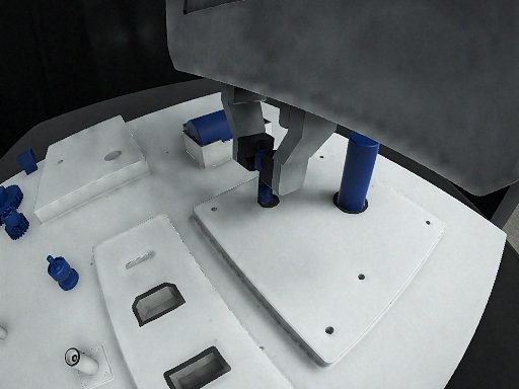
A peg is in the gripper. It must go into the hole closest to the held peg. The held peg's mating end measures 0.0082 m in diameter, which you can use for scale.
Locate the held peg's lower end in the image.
(264, 198)

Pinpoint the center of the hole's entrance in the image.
(268, 200)

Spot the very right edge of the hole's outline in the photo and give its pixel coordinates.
(276, 200)

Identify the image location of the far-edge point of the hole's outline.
(268, 195)

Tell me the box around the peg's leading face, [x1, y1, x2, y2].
[257, 194, 271, 203]

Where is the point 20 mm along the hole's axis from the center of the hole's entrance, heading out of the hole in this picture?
(267, 172)

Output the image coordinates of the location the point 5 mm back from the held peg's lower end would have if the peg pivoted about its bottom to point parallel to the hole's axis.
(264, 191)

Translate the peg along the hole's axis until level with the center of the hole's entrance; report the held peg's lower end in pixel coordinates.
(264, 201)

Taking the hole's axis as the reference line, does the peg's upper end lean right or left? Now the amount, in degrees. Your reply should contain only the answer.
Right, 5°

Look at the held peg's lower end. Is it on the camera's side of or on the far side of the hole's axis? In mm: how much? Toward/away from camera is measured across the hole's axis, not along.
Camera's side, 1 mm

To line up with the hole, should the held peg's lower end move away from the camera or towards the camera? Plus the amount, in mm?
Away, 1 mm

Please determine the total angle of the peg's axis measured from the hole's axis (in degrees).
7°
